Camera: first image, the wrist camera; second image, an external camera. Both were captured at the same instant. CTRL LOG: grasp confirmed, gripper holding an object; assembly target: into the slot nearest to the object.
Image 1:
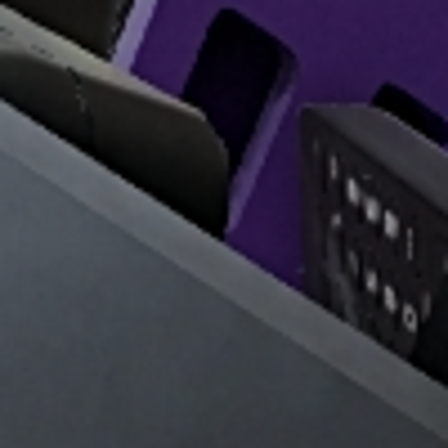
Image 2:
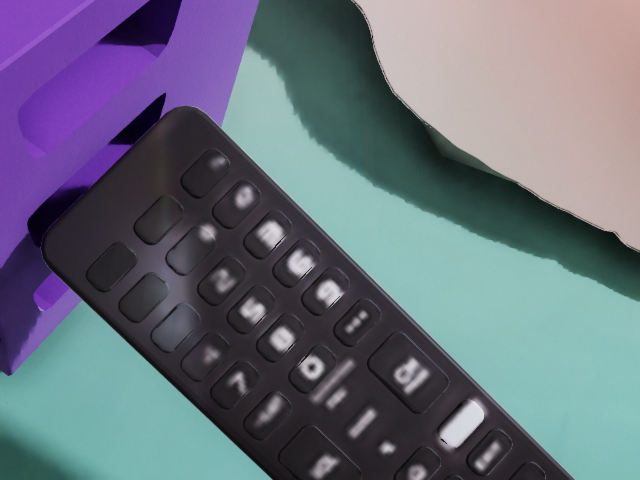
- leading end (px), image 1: (338, 199)
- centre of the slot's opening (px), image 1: (379, 199)
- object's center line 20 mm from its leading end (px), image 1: (374, 232)
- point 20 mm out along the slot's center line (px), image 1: (405, 217)
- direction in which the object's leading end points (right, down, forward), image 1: [-0.40, -0.42, 0.82]
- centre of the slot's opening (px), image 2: (100, 173)
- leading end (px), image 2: (113, 172)
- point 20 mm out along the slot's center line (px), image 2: (170, 223)
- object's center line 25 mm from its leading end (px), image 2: (197, 254)
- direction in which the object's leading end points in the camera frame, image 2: [-0.71, -0.70, -0.08]
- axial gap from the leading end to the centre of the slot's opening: 5.6 mm
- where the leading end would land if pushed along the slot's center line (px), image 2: (92, 158)
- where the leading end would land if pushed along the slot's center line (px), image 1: (332, 195)
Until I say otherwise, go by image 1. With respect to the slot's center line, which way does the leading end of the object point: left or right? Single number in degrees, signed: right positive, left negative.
-8
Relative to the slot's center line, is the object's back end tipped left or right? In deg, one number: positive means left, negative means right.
-8
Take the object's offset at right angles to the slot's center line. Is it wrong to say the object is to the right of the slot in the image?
Yes
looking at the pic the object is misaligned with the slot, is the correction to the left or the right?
to the right
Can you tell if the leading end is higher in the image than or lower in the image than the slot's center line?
higher
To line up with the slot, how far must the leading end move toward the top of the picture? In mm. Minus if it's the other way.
-1.4
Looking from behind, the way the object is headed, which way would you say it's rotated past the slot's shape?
Counterclockwise.
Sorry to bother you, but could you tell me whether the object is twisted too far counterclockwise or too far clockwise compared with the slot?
Counterclockwise
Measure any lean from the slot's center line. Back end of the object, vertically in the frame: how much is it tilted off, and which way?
8°, down
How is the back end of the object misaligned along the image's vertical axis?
Tilted down
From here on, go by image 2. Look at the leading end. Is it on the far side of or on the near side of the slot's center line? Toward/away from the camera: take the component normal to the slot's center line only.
near side
